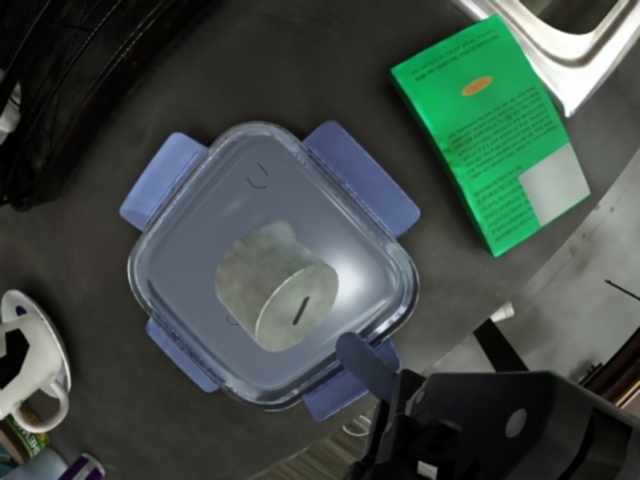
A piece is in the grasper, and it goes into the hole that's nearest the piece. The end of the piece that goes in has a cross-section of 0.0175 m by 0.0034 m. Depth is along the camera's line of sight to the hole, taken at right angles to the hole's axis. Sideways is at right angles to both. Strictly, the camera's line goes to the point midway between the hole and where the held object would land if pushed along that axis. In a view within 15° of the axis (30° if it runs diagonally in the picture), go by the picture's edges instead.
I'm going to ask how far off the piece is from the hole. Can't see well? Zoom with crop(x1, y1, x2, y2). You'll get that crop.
crop(280, 280, 440, 440)
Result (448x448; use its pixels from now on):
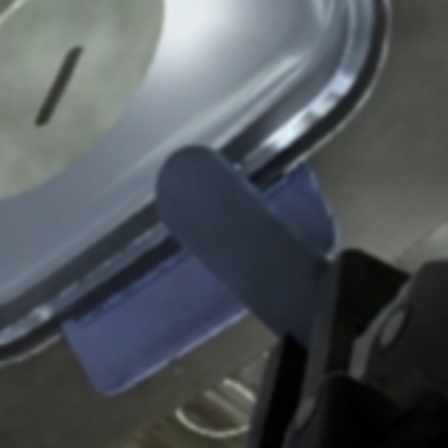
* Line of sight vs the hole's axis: 60°
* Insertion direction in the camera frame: [-0.67, -0.46, 0.58]
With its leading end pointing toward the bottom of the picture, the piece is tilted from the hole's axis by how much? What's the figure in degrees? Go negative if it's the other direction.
-3
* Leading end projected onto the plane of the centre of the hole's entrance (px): (71, 83)
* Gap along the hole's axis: 25.2 mm
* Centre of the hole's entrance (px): (58, 87)
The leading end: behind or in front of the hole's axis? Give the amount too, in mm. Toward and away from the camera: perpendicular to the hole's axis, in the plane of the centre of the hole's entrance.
Behind, 2.5 mm
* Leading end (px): (165, 164)
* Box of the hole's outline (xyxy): [32, 46, 85, 126]
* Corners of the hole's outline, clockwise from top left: (70, 47), (85, 46), (47, 124), (32, 126)
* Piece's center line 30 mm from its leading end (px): (284, 276)
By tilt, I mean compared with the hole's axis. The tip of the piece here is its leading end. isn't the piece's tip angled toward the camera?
no
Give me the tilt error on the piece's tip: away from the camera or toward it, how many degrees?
Away from the camera, 5°
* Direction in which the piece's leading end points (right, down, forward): [-0.61, -0.45, 0.65]
